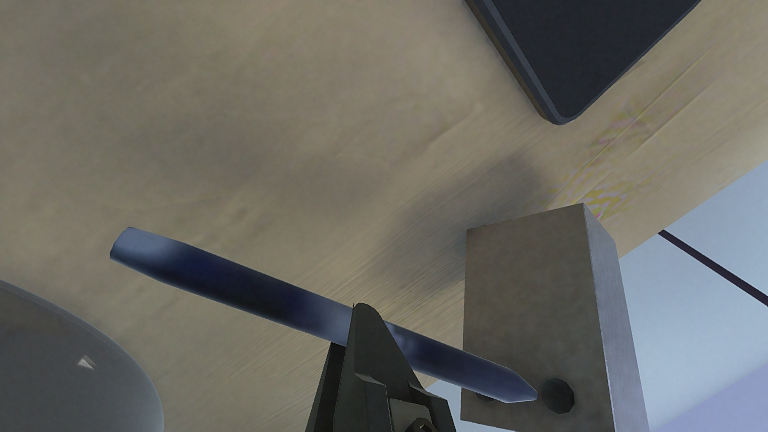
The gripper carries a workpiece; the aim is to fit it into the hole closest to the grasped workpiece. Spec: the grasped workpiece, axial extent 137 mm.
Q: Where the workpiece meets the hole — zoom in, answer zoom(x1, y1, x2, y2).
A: zoom(470, 262, 640, 432)
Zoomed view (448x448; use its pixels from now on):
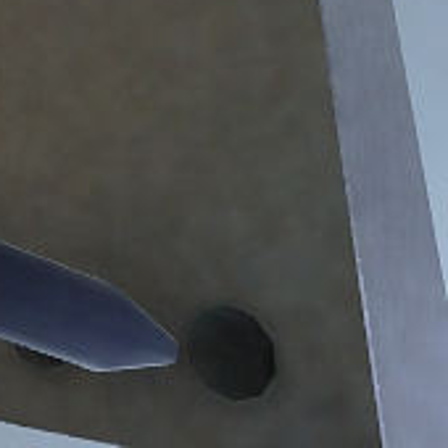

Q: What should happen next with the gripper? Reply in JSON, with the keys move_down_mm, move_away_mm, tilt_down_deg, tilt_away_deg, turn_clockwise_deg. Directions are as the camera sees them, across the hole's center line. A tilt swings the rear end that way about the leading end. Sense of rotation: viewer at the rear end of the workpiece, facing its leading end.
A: {"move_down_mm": -1.6, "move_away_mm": -1.7, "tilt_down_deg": 5, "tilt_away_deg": -19, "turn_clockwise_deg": 0}

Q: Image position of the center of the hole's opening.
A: x=229, y=351

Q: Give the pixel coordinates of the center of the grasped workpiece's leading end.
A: x=169, y=350

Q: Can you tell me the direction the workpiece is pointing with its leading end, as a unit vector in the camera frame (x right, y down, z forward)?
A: [0.86, 0.42, 0.28]

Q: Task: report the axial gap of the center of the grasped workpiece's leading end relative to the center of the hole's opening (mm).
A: 16.7 mm

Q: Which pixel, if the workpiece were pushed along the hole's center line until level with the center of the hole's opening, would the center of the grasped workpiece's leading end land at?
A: x=217, y=361
